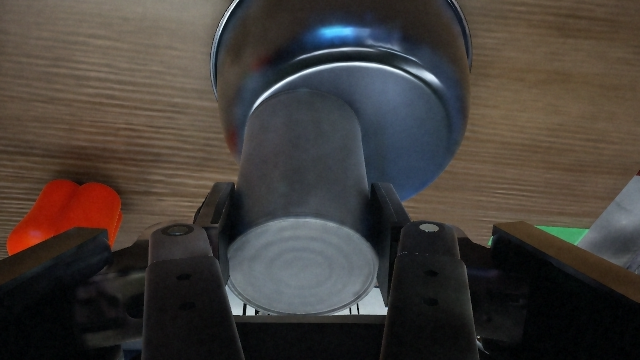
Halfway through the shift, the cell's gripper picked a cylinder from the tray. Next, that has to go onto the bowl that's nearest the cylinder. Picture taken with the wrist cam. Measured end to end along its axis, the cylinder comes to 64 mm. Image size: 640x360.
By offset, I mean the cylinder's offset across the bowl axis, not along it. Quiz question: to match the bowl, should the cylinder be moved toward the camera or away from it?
Away from it

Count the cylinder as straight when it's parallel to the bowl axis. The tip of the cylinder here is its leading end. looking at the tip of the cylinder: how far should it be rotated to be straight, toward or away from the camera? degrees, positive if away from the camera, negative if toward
-6°

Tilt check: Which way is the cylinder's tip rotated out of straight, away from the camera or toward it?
The tip is rotated 6° away from the camera.

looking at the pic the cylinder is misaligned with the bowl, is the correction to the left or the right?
to the right
